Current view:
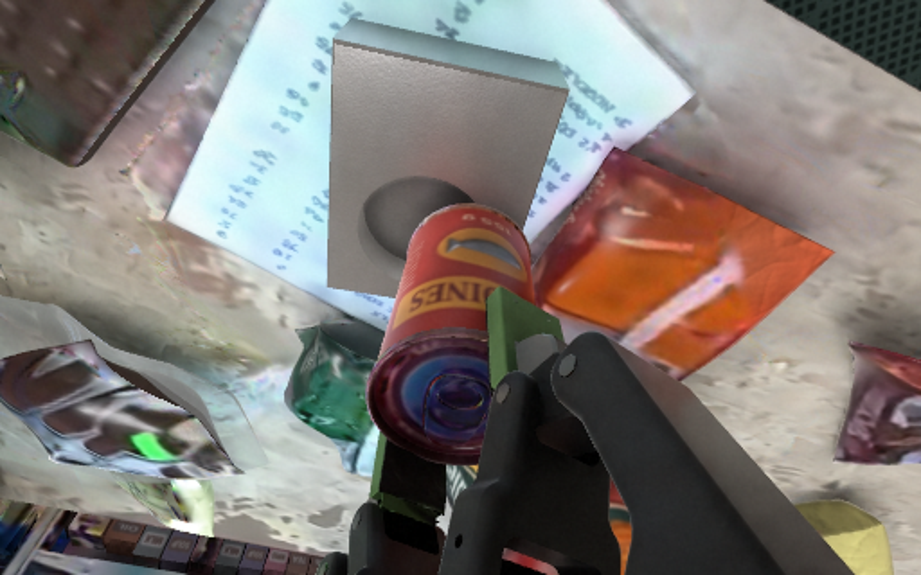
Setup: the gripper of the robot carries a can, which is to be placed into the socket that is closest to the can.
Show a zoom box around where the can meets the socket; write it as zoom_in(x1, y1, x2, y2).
zoom_in(170, 60, 660, 550)
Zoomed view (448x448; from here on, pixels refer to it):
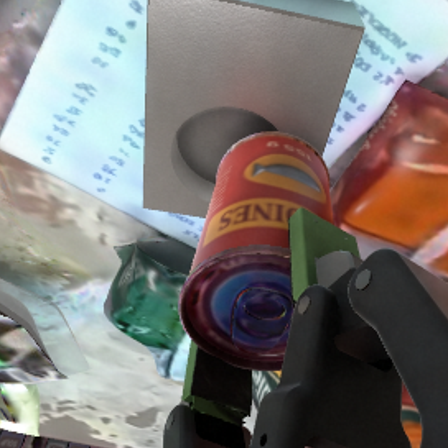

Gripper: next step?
Swing the can's rear end 3° to the right and 7° away from the viewer, pivoting on its leading end. Move the can 21.3 mm to the left and 9.0 mm toward the viewer. Then guide it straight in.
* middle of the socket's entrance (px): (229, 160)
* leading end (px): (272, 184)
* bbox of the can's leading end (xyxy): [216, 131, 329, 229]
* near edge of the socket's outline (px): (232, 107)
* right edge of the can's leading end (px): (329, 190)
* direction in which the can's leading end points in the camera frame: [0.06, -0.54, 0.84]
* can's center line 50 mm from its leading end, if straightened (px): (271, 259)
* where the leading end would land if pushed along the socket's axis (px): (273, 179)
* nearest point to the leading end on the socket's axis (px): (229, 165)
